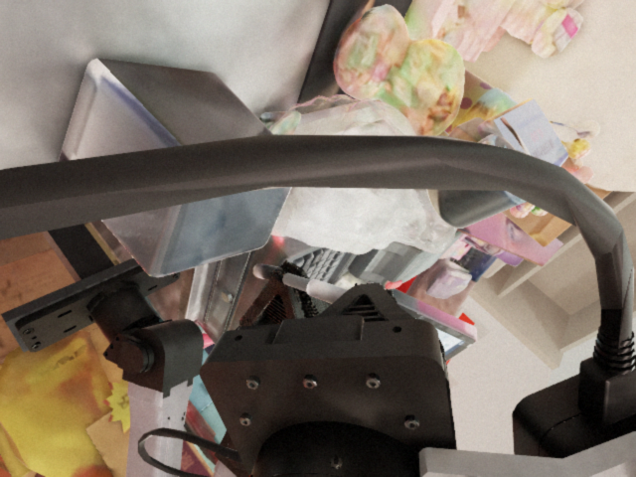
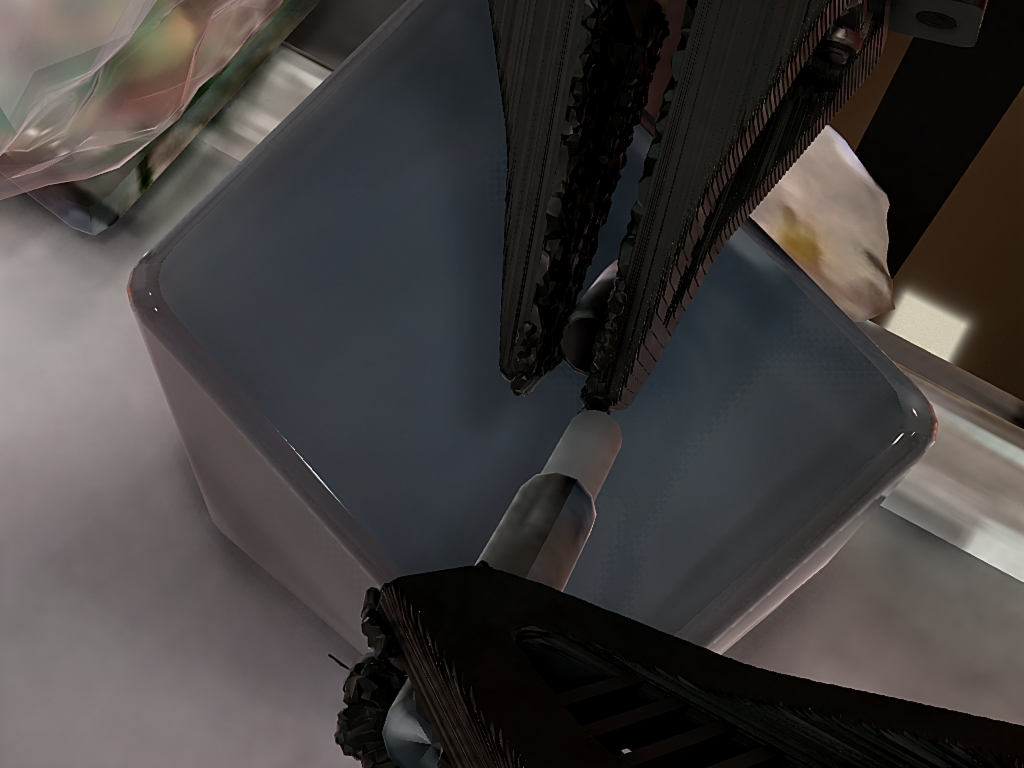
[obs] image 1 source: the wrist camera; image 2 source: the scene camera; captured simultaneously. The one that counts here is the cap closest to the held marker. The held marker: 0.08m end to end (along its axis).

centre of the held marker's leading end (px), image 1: (287, 278)
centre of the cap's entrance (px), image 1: (279, 275)
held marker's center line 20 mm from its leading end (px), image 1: (307, 285)
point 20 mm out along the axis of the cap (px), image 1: (298, 279)
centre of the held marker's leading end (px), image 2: (594, 436)
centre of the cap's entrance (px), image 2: (591, 345)
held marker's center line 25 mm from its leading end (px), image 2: (555, 510)
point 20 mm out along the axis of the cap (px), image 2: (553, 397)
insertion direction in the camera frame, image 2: [0.30, -0.38, 0.87]
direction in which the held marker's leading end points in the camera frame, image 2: [0.24, -0.35, 0.91]
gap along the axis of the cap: 17.7 mm
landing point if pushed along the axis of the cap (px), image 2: (625, 388)
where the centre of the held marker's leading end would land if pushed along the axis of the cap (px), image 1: (270, 275)

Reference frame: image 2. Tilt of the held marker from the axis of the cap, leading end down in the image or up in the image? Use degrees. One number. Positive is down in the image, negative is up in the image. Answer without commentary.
2

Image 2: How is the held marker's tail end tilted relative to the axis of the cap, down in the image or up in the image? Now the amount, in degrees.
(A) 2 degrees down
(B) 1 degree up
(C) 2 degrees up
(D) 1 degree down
C

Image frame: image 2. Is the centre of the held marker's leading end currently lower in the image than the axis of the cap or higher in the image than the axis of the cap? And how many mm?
6.3 mm lower

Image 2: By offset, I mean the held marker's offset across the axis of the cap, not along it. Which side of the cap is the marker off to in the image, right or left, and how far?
Right, 5.4 mm

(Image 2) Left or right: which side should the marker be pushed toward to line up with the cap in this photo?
left

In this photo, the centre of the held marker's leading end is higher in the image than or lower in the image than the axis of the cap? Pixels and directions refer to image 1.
lower

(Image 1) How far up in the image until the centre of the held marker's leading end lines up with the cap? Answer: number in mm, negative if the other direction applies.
1.4
